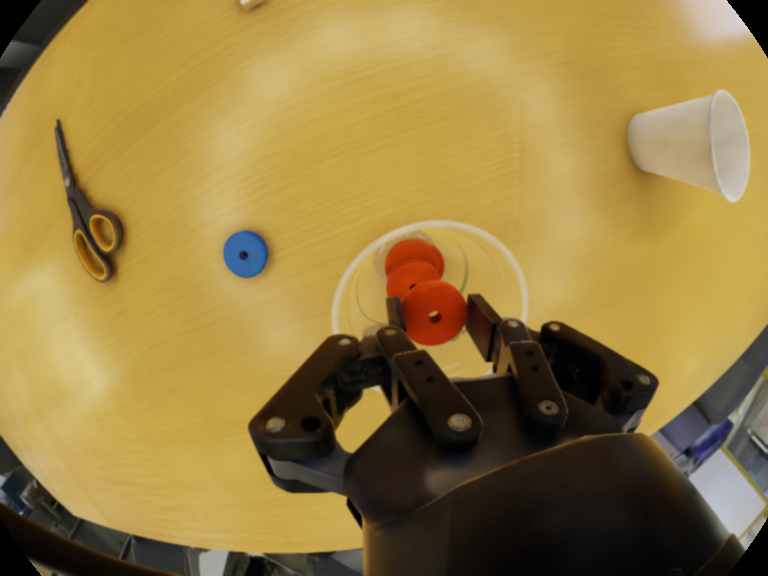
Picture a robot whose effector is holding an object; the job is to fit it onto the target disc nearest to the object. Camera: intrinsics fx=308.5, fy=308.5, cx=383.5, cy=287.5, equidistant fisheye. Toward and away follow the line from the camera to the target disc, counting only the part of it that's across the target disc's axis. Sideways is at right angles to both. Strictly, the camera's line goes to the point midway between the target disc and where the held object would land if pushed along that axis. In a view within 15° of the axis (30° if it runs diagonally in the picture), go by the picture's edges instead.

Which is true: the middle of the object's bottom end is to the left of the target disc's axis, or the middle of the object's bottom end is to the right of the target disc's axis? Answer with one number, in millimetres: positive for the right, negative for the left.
4.6
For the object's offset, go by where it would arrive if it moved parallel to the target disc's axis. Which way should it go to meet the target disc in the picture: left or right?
Left
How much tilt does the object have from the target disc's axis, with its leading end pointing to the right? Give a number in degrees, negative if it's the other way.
0
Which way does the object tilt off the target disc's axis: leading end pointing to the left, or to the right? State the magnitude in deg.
0°
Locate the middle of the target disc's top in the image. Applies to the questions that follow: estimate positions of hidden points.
x=414, y=289
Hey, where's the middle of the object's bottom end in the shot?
x=431, y=310
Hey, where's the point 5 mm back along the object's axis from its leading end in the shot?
x=433, y=314
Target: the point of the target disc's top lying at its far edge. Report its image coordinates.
x=424, y=312
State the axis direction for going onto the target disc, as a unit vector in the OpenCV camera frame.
[-0.05, -0.35, 0.93]
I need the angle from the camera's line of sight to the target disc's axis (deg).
23
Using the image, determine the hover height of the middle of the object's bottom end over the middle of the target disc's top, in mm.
34.9
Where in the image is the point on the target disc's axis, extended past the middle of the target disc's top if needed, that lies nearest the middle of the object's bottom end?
x=423, y=311
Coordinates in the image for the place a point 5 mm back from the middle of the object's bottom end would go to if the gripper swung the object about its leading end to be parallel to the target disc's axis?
x=433, y=314
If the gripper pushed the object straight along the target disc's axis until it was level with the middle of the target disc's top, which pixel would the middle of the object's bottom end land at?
x=421, y=288
